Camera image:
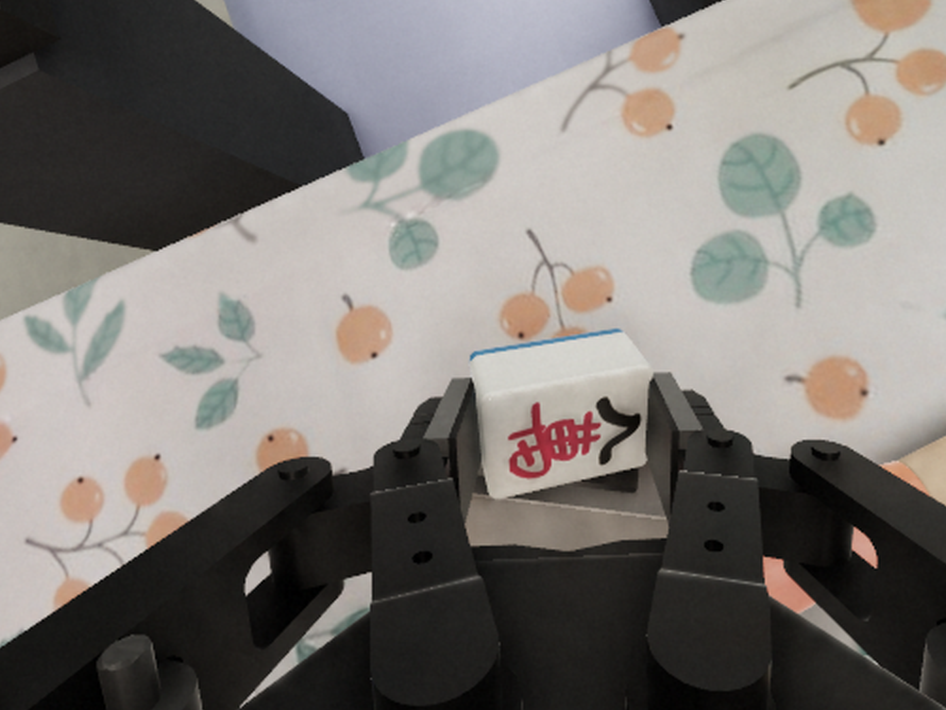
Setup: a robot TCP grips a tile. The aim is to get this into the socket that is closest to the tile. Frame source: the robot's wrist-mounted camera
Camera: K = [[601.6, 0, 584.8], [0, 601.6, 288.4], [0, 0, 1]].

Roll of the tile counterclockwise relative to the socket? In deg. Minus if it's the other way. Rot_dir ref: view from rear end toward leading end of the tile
26
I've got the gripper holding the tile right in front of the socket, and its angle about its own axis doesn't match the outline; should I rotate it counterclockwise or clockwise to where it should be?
Rotate it 26° clockwise.
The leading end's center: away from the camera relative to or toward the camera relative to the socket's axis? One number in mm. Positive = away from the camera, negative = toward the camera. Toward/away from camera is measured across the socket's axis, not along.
-2.7
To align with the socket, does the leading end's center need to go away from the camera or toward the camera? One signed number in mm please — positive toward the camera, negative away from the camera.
-2.7
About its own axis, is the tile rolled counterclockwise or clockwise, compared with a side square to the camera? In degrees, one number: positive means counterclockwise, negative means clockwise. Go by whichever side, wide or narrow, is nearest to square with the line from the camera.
15
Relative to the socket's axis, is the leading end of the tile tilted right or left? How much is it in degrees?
right, 1°
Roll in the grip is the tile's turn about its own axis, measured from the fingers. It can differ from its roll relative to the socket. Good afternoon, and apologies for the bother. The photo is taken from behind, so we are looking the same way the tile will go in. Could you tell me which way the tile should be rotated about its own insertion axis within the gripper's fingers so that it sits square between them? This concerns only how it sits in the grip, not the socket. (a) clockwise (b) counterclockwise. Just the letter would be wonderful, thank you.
a
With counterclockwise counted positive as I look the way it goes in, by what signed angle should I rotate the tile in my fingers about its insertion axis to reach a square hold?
-15°
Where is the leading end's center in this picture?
[561, 457]
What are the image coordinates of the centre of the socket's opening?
[560, 454]
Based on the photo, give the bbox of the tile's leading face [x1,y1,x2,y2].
[478, 419, 648, 503]
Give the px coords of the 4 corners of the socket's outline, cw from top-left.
[494, 421], [641, 437], [636, 493], [470, 473]
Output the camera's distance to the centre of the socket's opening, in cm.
17.5 cm
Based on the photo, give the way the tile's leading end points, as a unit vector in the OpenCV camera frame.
[0.00, 0.90, 0.43]
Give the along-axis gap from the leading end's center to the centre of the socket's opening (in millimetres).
1.3 mm
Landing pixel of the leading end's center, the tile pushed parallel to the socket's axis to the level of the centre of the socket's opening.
[561, 461]
